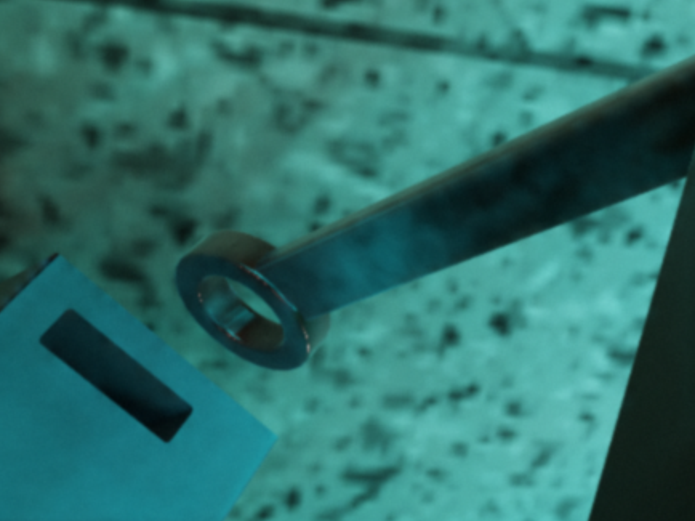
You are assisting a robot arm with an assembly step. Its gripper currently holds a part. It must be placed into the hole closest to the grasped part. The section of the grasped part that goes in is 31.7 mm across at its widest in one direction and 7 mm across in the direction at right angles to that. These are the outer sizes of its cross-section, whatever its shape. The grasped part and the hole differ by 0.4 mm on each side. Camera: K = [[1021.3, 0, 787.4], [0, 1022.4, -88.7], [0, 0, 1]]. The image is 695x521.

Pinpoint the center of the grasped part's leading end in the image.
(215, 316)
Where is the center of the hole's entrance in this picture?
(119, 376)
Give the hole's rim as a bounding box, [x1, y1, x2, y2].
[36, 306, 194, 444]
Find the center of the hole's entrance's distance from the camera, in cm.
25.5 cm
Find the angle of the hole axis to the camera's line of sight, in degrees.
27°
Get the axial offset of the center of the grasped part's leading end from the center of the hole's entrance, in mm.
7 mm
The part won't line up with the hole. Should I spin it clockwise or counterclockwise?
Spin it 5° counterclockwise.
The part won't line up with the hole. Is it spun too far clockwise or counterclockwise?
It's spun 5° too far clockwise.
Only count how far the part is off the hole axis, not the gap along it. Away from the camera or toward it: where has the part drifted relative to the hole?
Away from it
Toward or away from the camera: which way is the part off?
Away from the camera
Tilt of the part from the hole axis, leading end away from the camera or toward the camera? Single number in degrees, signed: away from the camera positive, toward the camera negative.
5
